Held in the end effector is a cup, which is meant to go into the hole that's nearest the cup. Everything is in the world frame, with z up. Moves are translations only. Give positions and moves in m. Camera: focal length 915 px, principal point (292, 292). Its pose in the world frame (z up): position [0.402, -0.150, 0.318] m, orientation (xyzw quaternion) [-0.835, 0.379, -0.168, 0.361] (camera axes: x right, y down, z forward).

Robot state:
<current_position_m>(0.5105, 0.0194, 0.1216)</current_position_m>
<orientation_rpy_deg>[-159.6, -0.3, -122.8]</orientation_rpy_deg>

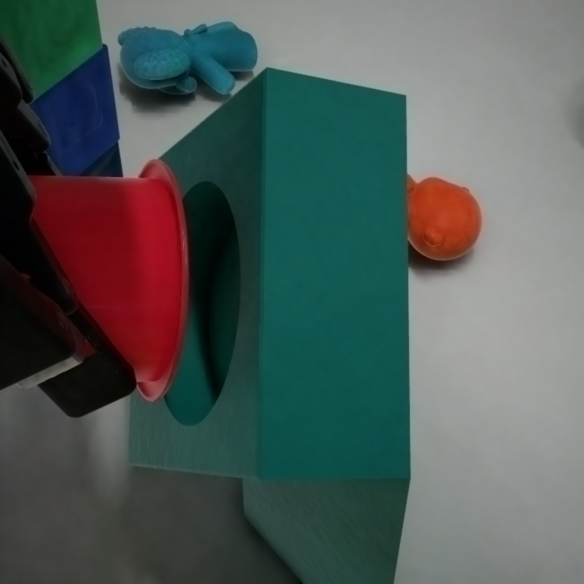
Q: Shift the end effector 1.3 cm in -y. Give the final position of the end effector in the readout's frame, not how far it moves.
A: (0.5105, 0.0064, 0.1216)
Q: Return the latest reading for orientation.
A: [-159.6, -0.3, -122.8]
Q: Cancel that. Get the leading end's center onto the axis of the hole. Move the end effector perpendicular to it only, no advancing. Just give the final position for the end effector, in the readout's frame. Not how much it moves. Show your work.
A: Now at (0.5105, 0.0194, 0.1216)
Move by (-0.0025, 0.0006, -0.0065)
x: 0.5105 - 0.0025 = 0.5080
y: 0.0194 + 0.0006 = 0.0200
z: 0.1216 - 0.0065 = 0.1151
=> (0.5080, 0.0200, 0.1151)
